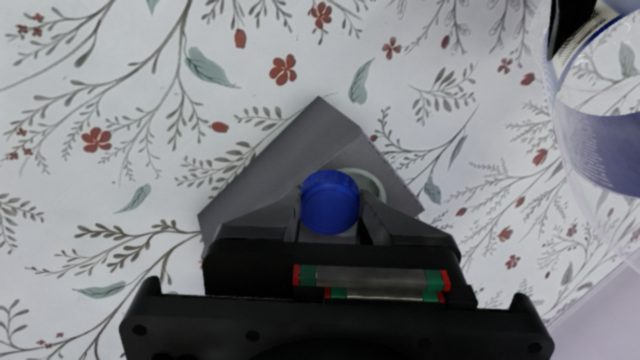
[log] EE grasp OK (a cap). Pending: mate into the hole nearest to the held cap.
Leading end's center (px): [329, 196]
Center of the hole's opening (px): [347, 203]
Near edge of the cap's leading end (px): [323, 169]
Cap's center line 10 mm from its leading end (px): [329, 208]
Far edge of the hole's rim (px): [353, 232]
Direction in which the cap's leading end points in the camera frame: [0.02, -0.50, 0.87]
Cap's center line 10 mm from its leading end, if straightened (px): [331, 206]
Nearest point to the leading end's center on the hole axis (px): [348, 206]
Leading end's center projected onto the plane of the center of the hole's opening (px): [328, 194]

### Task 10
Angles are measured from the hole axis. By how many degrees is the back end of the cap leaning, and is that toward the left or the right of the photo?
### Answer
6°, toward the left.

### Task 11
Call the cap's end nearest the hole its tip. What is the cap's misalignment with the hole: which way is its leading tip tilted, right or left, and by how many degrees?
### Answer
Right, 6 degrees

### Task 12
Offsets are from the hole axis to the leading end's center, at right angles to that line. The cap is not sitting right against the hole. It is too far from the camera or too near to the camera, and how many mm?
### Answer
Too near to the camera, by 7.4 mm.
